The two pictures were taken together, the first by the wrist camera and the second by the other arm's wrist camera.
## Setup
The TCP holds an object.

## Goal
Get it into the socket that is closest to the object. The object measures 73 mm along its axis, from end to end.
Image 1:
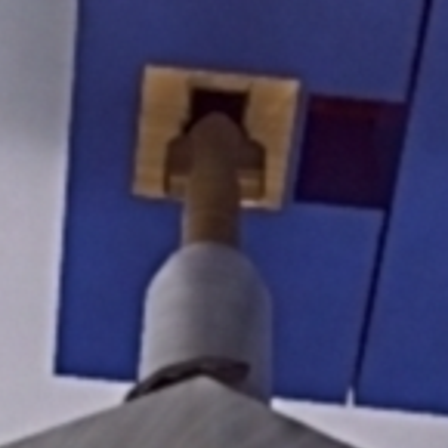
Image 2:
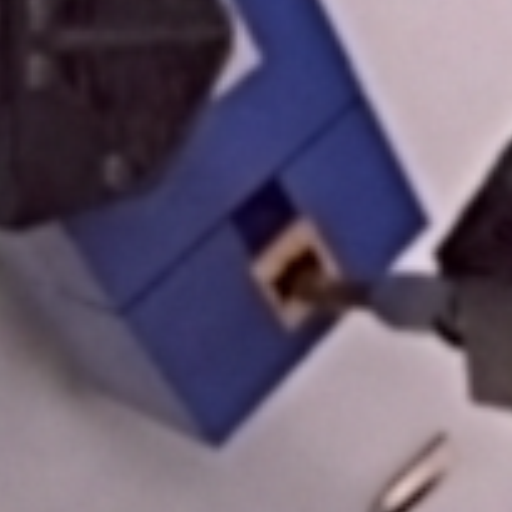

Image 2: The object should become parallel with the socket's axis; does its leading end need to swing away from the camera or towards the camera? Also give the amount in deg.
away, 4 degrees
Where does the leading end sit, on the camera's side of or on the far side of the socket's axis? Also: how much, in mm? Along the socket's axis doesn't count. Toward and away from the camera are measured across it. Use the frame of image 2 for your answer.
camera's side, 2.4 mm
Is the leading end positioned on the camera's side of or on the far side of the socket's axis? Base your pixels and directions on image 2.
camera's side
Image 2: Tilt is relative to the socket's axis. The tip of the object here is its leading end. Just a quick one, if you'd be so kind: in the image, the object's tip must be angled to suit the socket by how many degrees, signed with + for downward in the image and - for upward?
-5°
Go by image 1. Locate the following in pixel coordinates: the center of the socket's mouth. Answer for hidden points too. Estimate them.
(214, 140)
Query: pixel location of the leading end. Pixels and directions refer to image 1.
(216, 122)
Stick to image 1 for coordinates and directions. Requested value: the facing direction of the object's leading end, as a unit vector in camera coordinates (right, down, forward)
[0.09, -0.56, 0.83]
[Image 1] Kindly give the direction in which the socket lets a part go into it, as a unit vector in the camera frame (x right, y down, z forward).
[0.08, -0.46, 0.88]
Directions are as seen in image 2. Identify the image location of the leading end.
(294, 288)
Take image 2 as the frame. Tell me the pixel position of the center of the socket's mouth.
(298, 274)
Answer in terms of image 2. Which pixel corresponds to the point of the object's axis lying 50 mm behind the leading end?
(487, 309)
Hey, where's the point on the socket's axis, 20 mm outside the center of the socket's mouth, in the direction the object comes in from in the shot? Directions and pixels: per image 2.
(360, 288)
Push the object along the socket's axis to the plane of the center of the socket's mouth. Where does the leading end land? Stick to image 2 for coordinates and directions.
(286, 286)
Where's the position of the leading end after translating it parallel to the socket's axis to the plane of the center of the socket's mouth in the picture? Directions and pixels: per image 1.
(217, 110)
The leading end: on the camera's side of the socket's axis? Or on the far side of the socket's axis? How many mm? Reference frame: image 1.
camera's side, 4.0 mm
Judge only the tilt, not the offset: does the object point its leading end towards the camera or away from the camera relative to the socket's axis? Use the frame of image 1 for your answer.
towards
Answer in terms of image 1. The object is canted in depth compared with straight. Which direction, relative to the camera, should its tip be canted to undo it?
Away from the camera
